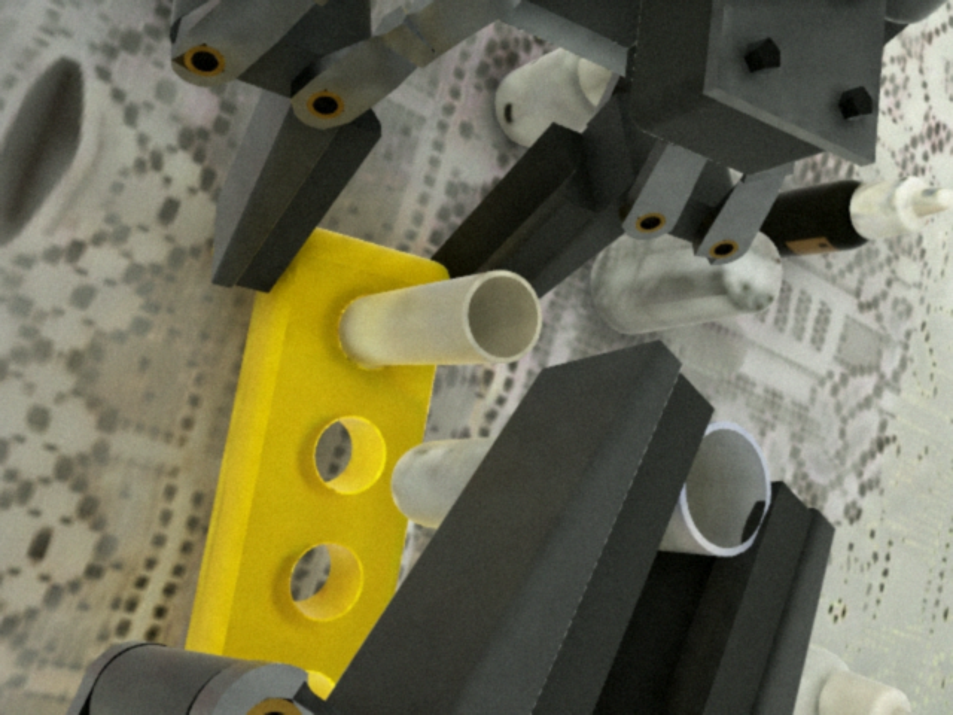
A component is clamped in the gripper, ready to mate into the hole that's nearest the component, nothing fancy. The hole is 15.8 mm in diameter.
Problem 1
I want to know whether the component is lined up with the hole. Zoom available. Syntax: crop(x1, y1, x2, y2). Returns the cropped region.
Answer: crop(300, 370, 510, 580)
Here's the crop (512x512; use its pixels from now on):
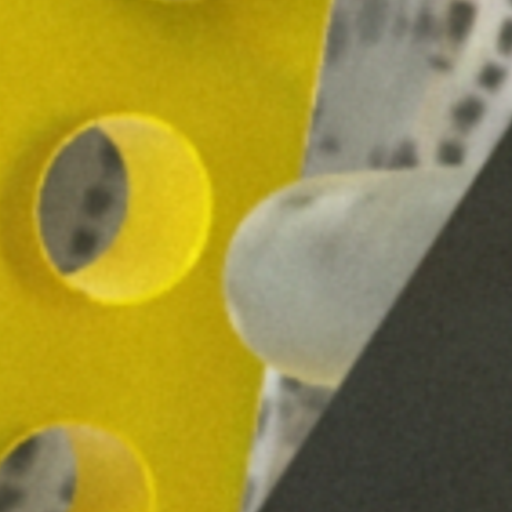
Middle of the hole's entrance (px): [124, 208]
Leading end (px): [288, 279]
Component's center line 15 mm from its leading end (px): [394, 280]
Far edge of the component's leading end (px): [359, 294]
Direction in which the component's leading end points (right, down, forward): [-0.56, 0.10, 0.82]
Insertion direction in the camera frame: [-0.51, 0.01, 0.86]
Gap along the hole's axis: 30 mm
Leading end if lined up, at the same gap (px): [277, 239]
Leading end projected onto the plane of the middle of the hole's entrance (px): [135, 244]
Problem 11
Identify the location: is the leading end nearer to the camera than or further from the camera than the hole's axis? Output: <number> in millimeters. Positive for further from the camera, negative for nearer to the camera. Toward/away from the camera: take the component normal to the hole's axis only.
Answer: 2
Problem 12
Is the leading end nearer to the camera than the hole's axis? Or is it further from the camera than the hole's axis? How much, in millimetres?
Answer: Further, 2 mm
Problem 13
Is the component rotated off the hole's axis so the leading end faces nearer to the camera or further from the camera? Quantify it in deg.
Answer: Nearer, 3°
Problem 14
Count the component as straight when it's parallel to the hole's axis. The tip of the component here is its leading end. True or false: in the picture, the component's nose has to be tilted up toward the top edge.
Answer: True
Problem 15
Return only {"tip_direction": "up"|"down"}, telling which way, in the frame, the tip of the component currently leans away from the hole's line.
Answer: {"tip_direction": "down"}
